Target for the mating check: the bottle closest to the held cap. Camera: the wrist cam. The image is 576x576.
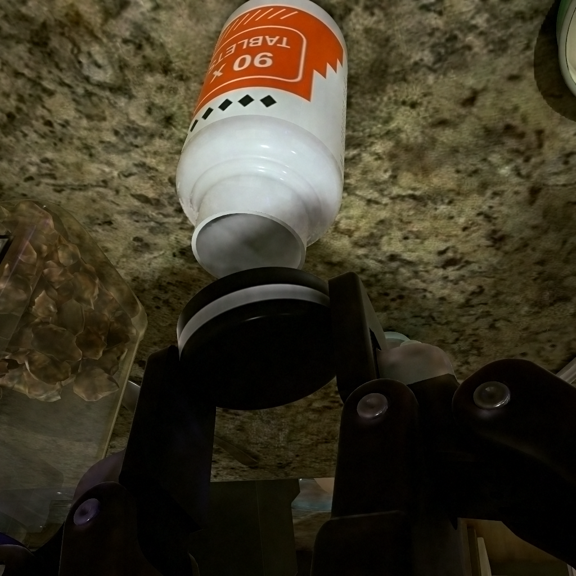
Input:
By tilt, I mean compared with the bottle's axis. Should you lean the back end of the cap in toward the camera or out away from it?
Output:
away

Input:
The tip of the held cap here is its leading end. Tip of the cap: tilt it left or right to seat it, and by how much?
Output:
Right by 16°

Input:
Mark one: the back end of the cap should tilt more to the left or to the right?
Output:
left

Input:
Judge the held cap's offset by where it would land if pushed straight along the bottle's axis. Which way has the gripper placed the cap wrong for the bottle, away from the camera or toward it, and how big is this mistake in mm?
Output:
Toward the camera, 1.6 mm.

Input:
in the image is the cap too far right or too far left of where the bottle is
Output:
too far right
